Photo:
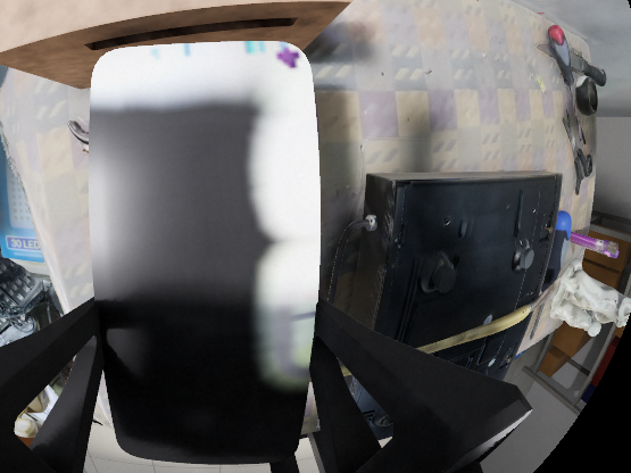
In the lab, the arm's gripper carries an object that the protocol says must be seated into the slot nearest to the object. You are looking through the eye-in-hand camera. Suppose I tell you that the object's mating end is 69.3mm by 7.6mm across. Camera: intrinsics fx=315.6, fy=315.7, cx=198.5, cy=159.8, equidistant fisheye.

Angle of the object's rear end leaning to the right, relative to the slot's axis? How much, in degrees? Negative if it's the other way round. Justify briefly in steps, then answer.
Leading end at (199, 46)
50 mm back along its center line: (203, 205)
If it were straight, that would be at (216, 201)
The difference has a component of 13.6 px to the left
At about 3.24 px/mm, that's 13.6 / 3.24 = 4.2 mm
Its rear end leans asin(4.2 / 50) = 5° that way, so its leading end points to the right
Final answer: -5

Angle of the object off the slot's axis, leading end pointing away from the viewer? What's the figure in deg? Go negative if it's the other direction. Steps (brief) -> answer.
If it were straight, the object would be seen about 74° from end-on
It's seen about 66° from end-on
Its rear end leans 74 - 66 = 8° toward the viewer, so its leading end points away from the viewer
Final answer: 8

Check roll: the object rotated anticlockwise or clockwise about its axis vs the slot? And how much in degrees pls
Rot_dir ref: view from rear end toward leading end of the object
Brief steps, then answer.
Across its leading end, its midline runs from (111, 52) to (290, 45)
Matched to the slot, that would run from (111, 52) to (290, 45)
So it's rolled about 0°
Final answer: 0°

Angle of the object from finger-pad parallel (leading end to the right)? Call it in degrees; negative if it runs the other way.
-1
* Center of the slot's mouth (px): (189, 30)
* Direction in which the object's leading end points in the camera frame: [-0.02, -1.00, 0.06]
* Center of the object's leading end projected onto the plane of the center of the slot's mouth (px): (197, 29)
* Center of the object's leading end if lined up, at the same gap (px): (191, 47)
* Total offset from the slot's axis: 2.7 mm
